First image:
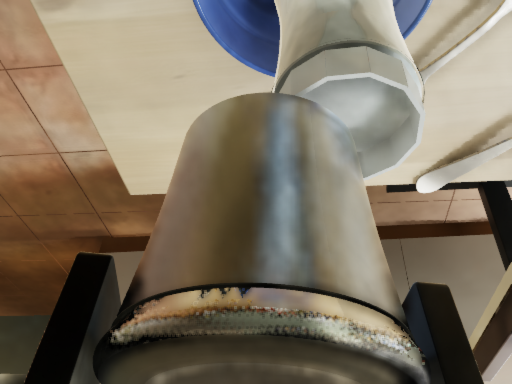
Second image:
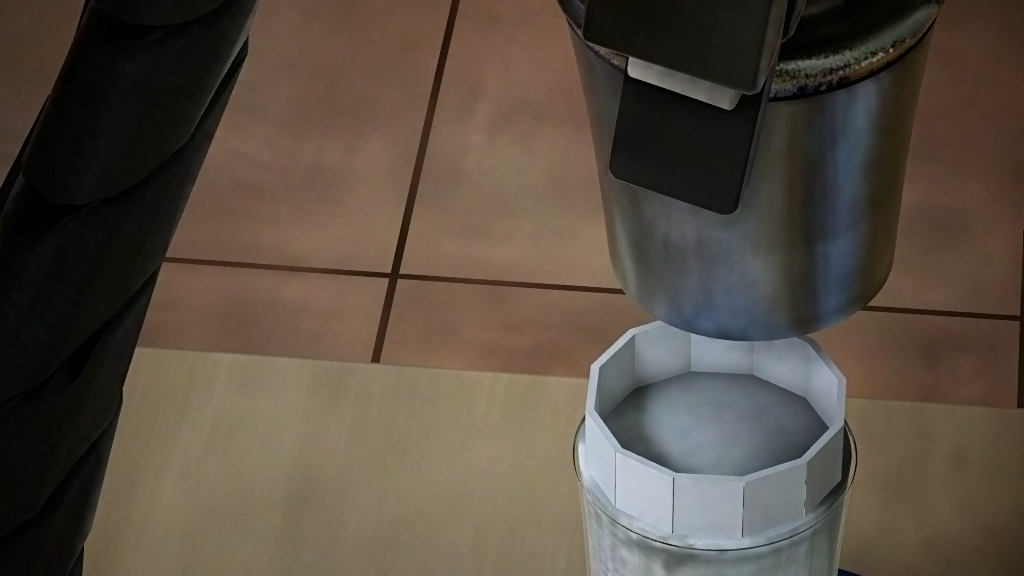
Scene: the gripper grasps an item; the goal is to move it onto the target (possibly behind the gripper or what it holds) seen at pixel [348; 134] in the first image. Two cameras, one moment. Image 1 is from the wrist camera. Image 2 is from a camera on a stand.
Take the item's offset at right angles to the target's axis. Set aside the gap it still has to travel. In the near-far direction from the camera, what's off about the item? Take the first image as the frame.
It's too near the camera.
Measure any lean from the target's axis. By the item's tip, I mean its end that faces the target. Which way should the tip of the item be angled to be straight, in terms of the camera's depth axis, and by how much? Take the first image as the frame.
Away from the camera, 2°
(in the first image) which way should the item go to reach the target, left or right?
right
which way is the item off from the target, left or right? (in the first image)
left
